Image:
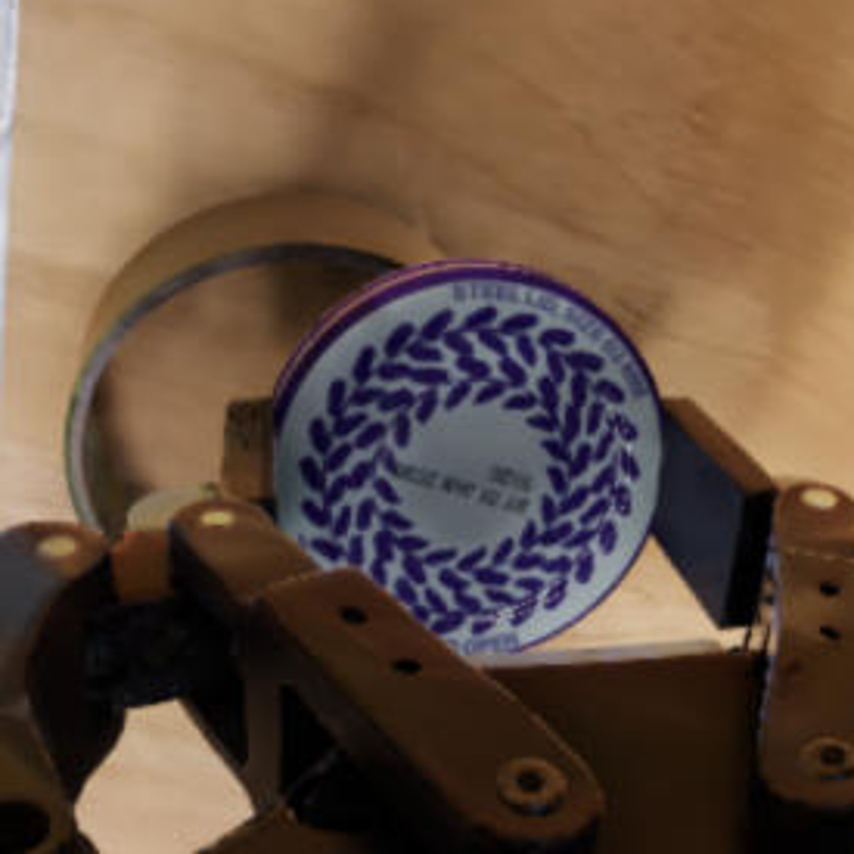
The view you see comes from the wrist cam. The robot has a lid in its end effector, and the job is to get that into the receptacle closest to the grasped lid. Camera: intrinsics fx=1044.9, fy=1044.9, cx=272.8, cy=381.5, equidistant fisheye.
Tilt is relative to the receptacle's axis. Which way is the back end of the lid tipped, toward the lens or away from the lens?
Toward the lens
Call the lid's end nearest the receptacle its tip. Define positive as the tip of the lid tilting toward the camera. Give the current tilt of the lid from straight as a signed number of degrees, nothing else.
-12
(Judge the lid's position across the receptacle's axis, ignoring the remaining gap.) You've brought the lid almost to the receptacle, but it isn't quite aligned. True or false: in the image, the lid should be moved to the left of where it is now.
True
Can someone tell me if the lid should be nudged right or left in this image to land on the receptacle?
It should be nudged left.
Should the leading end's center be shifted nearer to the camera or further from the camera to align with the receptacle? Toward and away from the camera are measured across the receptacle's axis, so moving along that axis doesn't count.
Further
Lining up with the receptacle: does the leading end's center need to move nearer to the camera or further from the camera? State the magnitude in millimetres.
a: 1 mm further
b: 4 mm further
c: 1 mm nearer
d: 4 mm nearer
b
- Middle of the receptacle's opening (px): (293, 464)
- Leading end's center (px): (463, 461)
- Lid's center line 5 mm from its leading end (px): (469, 471)
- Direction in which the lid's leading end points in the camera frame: [-0.02, -0.24, 0.97]
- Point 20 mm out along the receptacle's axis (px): (300, 527)
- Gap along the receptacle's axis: 18 mm
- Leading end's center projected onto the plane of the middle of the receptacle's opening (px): (443, 408)
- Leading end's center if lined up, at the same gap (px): (299, 521)
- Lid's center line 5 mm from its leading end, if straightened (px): (469, 477)
